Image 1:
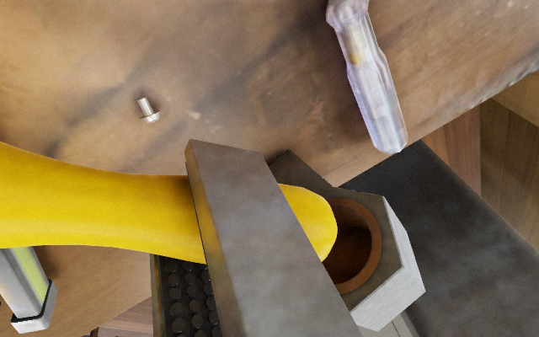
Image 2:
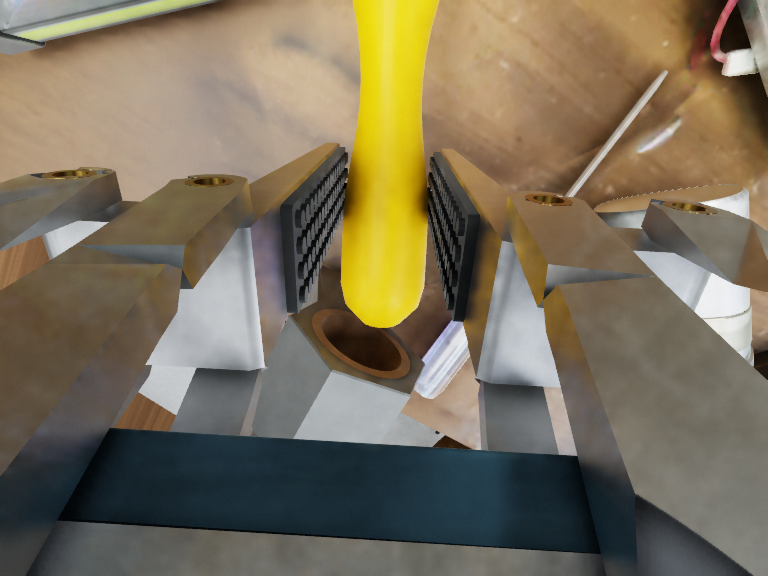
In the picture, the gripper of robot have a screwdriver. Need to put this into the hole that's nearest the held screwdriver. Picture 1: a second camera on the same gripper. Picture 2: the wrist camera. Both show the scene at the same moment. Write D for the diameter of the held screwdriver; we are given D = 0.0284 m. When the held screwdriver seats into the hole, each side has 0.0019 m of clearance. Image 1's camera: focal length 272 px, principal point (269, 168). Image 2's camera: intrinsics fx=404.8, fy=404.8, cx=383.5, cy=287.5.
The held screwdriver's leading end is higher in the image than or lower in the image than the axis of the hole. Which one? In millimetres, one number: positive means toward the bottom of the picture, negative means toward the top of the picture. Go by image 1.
-1

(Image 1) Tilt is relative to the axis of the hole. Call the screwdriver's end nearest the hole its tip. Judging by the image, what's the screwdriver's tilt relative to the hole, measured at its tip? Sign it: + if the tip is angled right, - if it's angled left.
24.8°

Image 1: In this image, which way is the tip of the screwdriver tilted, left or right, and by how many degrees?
Right, 24.8 degrees

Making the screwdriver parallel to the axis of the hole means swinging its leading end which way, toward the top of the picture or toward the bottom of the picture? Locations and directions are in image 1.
Down
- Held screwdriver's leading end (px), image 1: (323, 229)
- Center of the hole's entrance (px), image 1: (331, 242)
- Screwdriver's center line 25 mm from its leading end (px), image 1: (267, 224)
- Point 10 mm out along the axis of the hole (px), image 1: (320, 233)
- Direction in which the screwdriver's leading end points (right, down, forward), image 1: [0.85, 0.18, 0.50]
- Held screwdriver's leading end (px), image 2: (381, 319)
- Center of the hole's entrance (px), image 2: (362, 340)
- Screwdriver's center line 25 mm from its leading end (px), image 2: (383, 251)
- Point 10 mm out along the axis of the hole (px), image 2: (375, 318)
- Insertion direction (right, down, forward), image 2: [-0.47, 0.83, 0.30]
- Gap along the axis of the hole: 11 mm
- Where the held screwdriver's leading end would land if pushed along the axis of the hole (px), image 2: (367, 342)
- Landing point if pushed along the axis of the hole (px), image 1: (334, 238)

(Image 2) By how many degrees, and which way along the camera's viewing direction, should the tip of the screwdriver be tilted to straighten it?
6.5° toward the camera

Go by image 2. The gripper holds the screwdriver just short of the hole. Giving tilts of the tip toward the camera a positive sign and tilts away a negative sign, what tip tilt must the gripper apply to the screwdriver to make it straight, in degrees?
+6.5°
